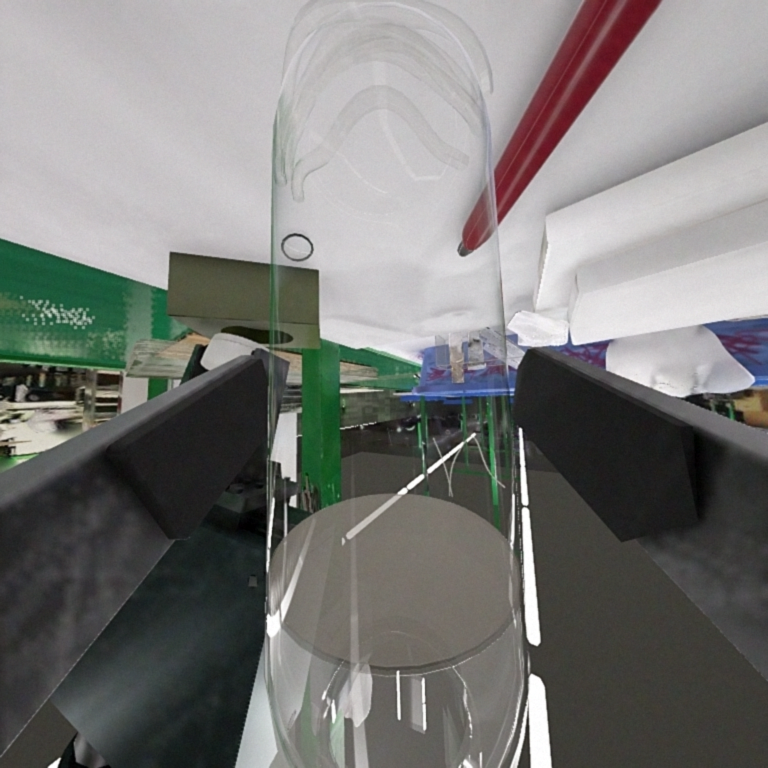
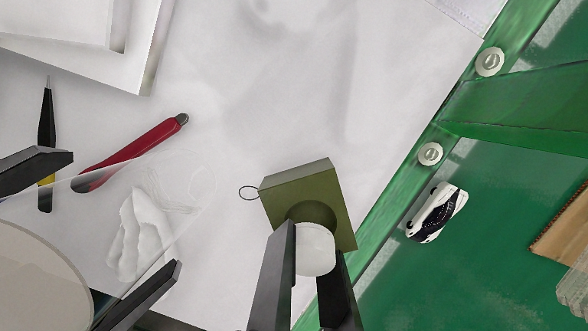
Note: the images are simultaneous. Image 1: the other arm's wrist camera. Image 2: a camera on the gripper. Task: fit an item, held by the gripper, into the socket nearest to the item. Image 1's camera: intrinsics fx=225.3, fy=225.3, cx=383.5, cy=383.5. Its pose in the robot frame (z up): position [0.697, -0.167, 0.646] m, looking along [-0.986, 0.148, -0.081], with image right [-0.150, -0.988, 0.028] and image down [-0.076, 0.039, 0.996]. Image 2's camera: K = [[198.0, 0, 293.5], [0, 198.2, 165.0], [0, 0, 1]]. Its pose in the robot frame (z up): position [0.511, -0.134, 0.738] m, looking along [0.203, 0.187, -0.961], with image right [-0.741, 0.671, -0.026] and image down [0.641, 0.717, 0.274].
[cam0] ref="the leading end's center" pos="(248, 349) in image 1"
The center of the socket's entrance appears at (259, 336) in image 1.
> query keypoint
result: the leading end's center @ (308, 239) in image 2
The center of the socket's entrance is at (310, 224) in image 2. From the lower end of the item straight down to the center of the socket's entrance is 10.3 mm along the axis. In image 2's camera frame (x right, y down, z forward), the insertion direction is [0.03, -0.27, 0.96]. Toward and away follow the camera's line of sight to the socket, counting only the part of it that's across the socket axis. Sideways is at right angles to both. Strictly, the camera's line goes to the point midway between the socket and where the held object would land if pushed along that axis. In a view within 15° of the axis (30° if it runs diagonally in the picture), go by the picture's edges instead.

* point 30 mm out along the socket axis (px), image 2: (312, 250)
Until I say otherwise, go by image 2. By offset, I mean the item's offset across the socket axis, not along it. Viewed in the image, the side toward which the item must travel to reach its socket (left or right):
Right
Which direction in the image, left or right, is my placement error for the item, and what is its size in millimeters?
Left, 2.5 mm
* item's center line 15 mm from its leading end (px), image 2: (307, 258)
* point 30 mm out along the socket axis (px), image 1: (258, 380)
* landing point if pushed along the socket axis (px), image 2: (307, 231)
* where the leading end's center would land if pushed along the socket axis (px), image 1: (248, 334)
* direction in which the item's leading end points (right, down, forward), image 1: [0.20, -0.93, 0.32]
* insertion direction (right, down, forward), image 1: [-0.03, -1.00, 0.08]
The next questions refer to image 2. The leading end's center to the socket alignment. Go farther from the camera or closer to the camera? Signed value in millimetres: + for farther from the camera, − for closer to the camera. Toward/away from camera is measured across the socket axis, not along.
-6.0
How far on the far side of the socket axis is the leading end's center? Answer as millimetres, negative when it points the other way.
6.0
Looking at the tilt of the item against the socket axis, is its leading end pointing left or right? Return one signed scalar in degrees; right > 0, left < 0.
6
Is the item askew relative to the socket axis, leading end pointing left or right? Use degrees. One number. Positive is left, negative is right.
-6
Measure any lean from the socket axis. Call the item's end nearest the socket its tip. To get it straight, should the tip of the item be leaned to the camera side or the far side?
Lean it 18° to the far side.
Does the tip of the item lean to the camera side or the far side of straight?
It leans to the camera side, by 18°.
